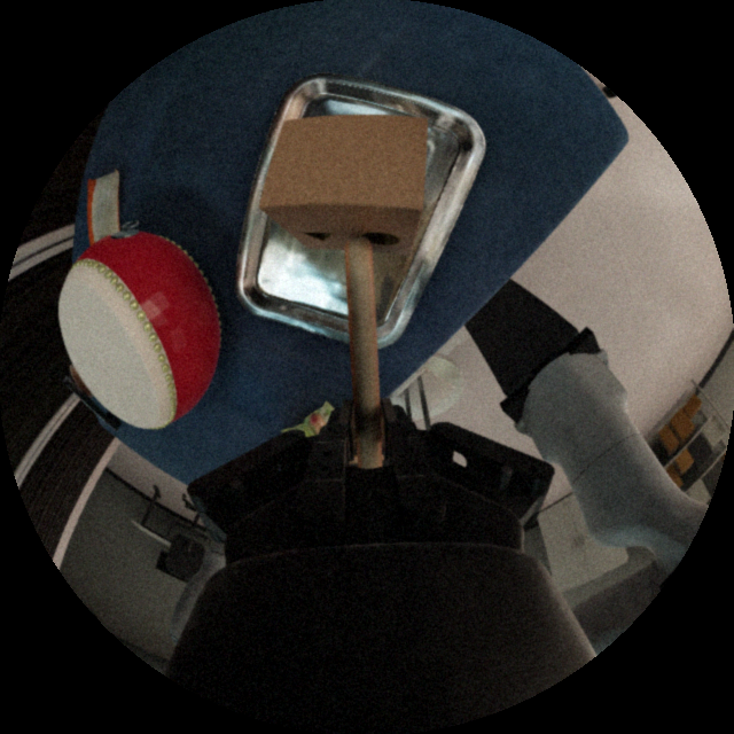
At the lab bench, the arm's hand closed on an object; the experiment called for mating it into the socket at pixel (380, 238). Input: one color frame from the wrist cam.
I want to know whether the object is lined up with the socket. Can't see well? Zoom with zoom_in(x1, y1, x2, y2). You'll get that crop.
zoom_in(290, 180, 430, 320)
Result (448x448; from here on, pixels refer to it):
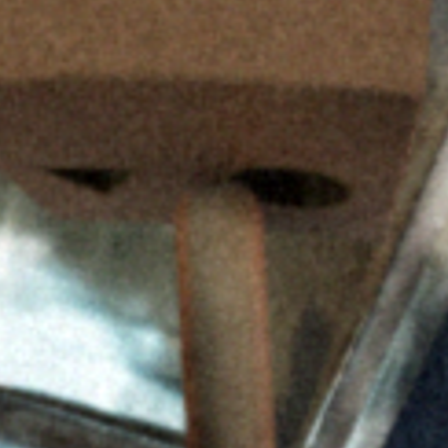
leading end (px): (216, 187)
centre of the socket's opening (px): (288, 188)
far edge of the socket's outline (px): (284, 205)
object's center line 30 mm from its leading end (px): (225, 346)
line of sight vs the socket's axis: 71°
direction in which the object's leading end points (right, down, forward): [-0.05, -0.99, -0.16]
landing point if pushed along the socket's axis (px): (217, 179)
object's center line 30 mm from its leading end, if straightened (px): (196, 345)
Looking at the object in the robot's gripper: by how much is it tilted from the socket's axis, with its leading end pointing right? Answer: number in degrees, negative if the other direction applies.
-10
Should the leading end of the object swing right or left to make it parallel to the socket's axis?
right
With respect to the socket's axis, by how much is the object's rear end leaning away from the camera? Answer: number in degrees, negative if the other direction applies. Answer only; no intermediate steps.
-1
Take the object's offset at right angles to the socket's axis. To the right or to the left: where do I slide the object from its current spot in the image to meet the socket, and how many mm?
To the right, 12.9 mm
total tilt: 10°
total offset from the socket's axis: 0.0129 m
